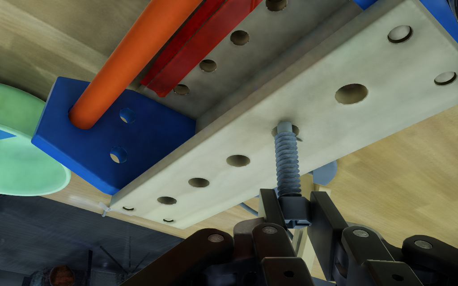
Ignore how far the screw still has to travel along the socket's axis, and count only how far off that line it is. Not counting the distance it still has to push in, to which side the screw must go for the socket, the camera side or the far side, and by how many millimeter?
To the far side, 9 mm.
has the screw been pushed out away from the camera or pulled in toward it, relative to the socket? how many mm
pulled in toward the camera, 9 mm
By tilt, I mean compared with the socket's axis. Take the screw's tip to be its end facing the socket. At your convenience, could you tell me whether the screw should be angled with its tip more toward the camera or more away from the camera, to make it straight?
Away
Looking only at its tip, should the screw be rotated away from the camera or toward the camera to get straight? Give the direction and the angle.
Away from the camera, 7.2°
